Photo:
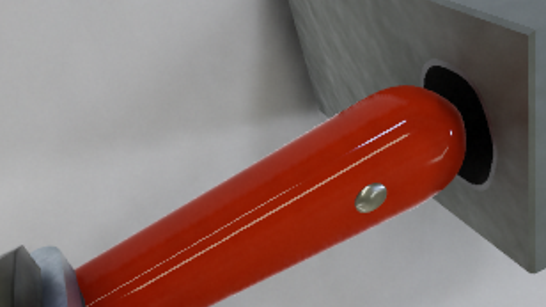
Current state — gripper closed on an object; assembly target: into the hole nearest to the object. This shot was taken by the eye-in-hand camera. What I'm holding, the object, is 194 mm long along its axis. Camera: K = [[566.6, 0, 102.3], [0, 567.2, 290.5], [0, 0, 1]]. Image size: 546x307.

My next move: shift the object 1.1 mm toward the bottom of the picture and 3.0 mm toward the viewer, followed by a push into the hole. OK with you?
Not yet. That move goes the wrong way. Move the object 1.1 mm toward the bottom of the picture and 3.0 mm away from the viewer. Then push it straight in.
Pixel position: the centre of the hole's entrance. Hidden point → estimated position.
(456, 127)
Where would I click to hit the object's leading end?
(455, 120)
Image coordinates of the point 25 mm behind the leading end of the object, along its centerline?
(293, 204)
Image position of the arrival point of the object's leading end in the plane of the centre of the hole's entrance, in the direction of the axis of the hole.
(462, 116)
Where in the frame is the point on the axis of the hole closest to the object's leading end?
(449, 131)
